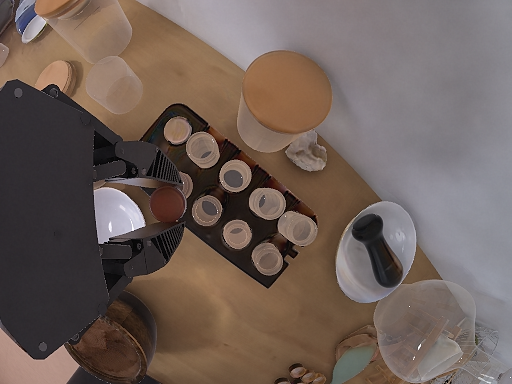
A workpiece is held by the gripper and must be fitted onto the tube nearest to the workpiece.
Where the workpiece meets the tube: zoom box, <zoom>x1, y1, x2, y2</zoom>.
<zoom>120, 160, 220, 260</zoom>
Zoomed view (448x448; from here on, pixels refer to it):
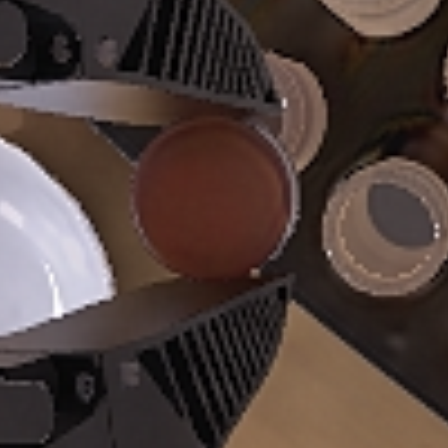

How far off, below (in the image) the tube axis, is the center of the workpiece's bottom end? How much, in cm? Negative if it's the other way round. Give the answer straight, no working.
1.5

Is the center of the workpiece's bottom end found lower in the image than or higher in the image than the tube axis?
lower

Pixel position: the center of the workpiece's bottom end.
(220, 195)

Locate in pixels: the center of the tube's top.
(232, 114)

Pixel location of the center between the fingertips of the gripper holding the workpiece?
(225, 198)

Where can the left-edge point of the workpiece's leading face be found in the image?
(142, 195)

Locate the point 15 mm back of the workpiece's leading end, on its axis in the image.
(209, 199)

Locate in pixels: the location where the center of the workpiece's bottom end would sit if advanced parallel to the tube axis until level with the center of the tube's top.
(238, 190)

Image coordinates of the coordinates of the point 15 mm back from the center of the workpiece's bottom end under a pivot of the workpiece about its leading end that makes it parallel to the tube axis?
(199, 200)
